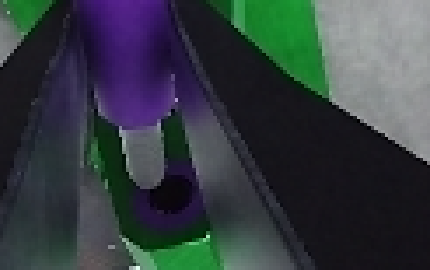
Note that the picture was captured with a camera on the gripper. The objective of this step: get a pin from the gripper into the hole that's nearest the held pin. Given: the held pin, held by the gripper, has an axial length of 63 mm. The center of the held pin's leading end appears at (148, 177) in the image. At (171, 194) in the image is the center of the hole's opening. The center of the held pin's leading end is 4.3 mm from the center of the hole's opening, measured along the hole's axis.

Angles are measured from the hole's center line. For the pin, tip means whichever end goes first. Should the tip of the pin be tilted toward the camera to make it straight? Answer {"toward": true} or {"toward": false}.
{"toward": true}
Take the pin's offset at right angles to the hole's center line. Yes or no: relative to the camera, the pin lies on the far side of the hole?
Yes
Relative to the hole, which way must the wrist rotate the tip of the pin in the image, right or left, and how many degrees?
Right, 9 degrees
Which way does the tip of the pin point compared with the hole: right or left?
Left
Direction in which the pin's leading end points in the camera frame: [0.10, 0.67, 0.74]
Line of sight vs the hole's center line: 40 degrees
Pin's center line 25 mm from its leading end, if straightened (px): (109, 99)
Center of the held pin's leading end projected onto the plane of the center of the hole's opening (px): (154, 189)
